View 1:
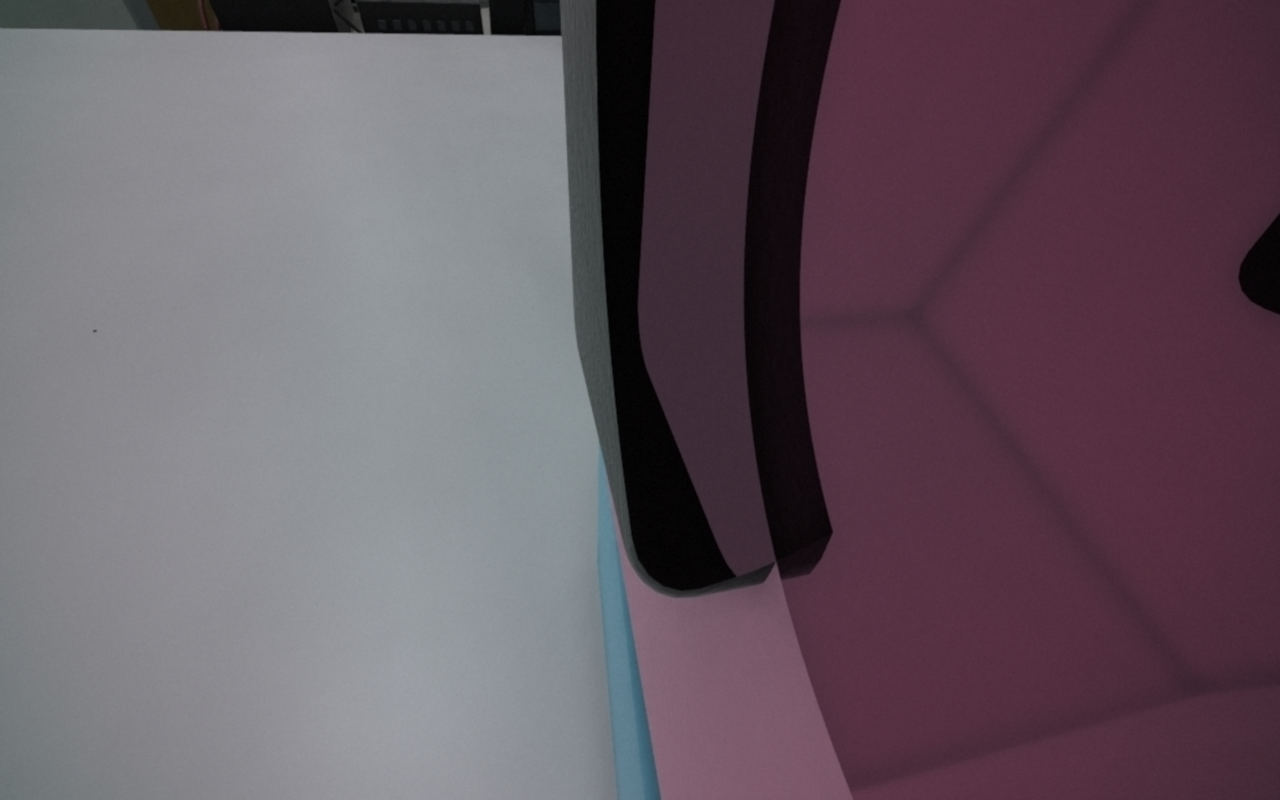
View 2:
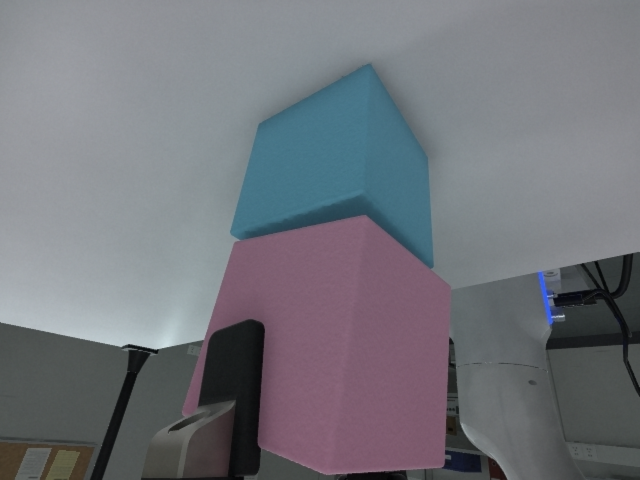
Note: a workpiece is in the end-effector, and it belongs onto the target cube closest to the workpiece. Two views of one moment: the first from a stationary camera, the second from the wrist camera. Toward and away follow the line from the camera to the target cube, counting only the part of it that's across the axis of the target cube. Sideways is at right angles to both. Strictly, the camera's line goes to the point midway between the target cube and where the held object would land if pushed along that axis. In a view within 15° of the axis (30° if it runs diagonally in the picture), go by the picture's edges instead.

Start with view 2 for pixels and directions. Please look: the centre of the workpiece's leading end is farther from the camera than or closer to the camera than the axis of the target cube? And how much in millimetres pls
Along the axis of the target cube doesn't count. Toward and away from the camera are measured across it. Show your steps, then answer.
View 2: leading end at (342, 262), target cube at (334, 252)
View 1: leading end at (834, 482), target cube at (838, 536)
Let g be the gap along the axis, d the offset away from view 2's camera, and s the offset to the right in view 2
s ≈ 3.7 mm
In view 2 it looks 3.6 mm out along the axis: 0.9 g + 0.44 d - 0.01 s = 3.6
In view 1 it looks -4.1 mm across the axis (right is positive): 0.96 d - 0.27 s = -4.1
Solving: g = 5.6 mm, d = -3.2 mm
Final answer: 3.2 mm closer
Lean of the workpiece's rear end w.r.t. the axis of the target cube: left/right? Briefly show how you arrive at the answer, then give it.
Leading end at (342, 262)
50 mm back along its center line: (318, 405)
If it were straight, that would be at (331, 406)
The difference has a component of 12.5 px left
At about 3.12 px/mm, that's 12.5 / 3.12 = 4.0 mm
Its rear end leans asin(4.0 / 50) = 5° that way, so its leading end points right
Final answer: Left
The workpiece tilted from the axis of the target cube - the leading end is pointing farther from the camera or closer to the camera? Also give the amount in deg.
5° closer
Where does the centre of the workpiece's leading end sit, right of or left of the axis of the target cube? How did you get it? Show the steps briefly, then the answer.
Leading end at (342, 262), target cube at (334, 252)
Gap along the axis ≈ 5.7 mm
Pushed straight on, it lands at (344, 249)
Its miss has a component of 9.5 px right
Scale that way ≈ 2.53 px/mm
Offset = 9.5 / 2.53 = 3.8 mm
Final answer: Right
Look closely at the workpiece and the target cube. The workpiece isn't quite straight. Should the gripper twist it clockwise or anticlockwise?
clockwise
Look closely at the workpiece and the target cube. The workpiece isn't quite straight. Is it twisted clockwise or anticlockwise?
anticlockwise
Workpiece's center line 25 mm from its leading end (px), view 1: (947, 355)
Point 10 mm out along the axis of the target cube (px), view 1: (867, 495)
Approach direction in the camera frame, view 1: [-0.07, 0.70, 0.71]
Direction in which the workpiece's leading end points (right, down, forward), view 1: [-0.11, 0.61, 0.78]
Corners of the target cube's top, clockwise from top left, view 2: (226, 234), (362, 190), (435, 269), (318, 288)
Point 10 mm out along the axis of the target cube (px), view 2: (332, 275)
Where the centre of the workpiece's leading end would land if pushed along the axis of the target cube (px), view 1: (820, 505)
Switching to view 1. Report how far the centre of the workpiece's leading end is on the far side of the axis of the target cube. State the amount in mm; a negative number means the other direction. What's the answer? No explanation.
+2.9
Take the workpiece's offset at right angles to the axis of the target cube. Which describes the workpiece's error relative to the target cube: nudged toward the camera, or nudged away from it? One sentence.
It's nudged away from the camera.
